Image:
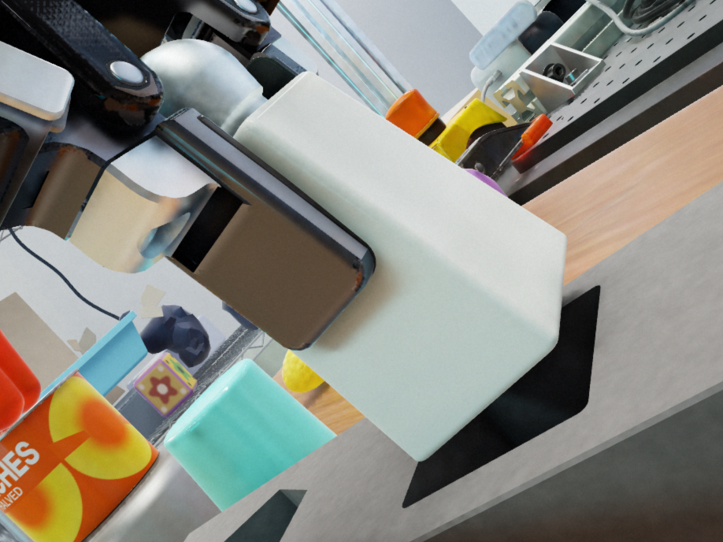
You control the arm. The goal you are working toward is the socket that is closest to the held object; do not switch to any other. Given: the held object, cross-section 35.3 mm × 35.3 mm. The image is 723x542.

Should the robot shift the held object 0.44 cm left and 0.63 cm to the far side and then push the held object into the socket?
No. That move goes the wrong way. Tilt the held object's rear end 9.6° right, pivoting on its bottom. Shift the held object 0.44 cm left and 0.63 cm to the near side. Then slide it straight in.
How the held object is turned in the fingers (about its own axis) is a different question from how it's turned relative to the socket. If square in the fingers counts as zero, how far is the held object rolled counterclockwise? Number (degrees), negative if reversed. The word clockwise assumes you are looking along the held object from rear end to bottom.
1.0
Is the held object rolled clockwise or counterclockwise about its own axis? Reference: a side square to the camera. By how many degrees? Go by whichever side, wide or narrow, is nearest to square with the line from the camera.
Clockwise, 31.8°
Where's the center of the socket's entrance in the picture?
(505,391)
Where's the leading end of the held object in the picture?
(498,347)
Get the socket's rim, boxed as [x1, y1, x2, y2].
[399, 282, 601, 511]
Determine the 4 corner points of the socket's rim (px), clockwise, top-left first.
(449,380), (601,282), (587,408), (399,511)
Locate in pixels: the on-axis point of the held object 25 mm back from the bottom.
(384,262)
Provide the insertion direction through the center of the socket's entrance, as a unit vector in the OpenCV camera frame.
[0.69, 0.72, 0.09]
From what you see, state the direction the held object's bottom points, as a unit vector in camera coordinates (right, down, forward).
[0.80, 0.60, 0.06]
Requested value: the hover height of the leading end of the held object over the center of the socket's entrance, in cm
0.43 cm
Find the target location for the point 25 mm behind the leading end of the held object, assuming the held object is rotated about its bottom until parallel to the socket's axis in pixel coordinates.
(401,244)
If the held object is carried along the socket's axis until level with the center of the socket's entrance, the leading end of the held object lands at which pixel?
(514,364)
